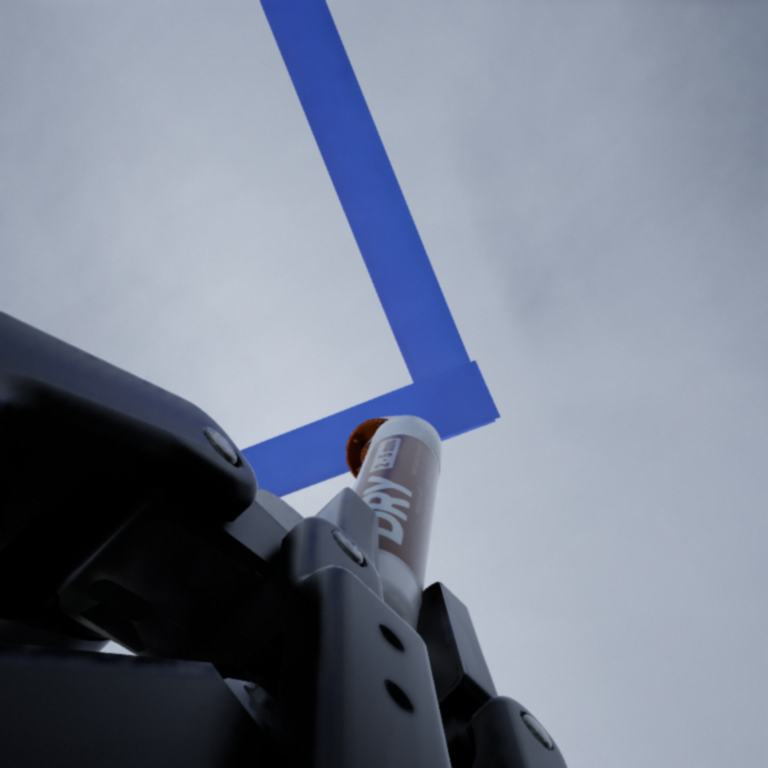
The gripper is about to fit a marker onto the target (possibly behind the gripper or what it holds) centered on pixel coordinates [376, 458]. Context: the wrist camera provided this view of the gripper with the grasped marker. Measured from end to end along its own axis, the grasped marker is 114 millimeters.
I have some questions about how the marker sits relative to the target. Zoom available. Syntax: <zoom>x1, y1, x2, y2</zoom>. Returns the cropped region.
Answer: <zoom>340, 390, 480, 530</zoom>
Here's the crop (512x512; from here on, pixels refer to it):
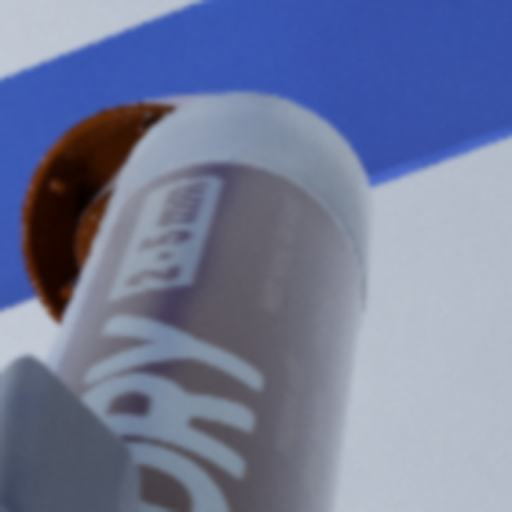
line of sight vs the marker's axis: 17.5 degrees
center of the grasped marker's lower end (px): (244, 216)
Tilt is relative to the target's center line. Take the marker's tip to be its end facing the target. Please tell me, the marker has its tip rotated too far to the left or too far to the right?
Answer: Too far to the left.
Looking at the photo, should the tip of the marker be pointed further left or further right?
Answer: It should be pointed further right.
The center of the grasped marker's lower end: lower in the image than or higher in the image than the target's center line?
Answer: higher
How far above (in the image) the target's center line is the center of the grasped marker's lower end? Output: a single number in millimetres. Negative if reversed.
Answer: +3.1
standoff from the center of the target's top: 2.6 mm
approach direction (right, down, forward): [0.21, -0.09, 0.97]
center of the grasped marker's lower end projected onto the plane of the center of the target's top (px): (251, 210)
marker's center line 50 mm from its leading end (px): (170, 491)
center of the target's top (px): (133, 249)
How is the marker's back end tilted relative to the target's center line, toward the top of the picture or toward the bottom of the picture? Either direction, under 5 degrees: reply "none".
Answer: down
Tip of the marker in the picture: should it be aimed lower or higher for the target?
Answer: lower
